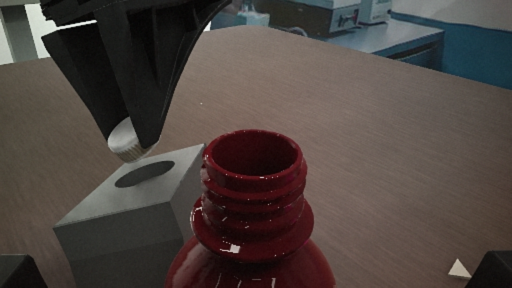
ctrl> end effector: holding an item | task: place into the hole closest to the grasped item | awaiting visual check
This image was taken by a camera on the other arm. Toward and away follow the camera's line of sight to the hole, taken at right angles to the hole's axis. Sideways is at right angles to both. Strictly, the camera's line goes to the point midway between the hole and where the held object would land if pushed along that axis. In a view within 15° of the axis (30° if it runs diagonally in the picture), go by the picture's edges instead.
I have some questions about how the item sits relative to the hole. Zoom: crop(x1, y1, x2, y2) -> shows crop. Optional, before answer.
crop(70, 70, 200, 200)
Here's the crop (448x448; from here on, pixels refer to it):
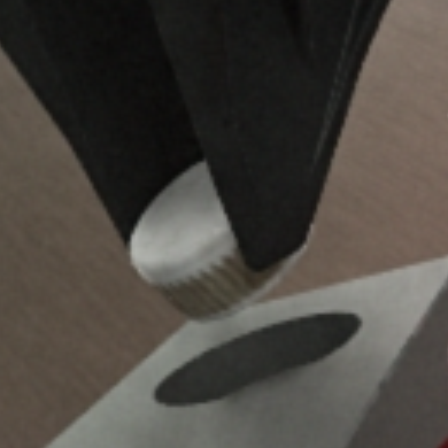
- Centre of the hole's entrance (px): (259, 356)
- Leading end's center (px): (246, 259)
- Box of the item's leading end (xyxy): [179, 199, 314, 323]
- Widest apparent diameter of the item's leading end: 166 px
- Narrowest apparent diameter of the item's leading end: 76 px
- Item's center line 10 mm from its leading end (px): (211, 223)
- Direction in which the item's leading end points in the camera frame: [0.45, 0.65, 0.62]
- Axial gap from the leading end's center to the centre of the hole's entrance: 11.7 mm
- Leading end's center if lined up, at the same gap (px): (234, 293)
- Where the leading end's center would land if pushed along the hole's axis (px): (268, 316)
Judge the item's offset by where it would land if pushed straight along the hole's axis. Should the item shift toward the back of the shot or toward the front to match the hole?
Toward the front
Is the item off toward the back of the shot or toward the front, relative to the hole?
Toward the back
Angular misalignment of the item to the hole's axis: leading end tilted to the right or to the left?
Right
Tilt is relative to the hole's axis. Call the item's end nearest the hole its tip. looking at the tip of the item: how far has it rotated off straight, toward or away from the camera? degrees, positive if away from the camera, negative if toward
+18°
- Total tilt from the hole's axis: 27°
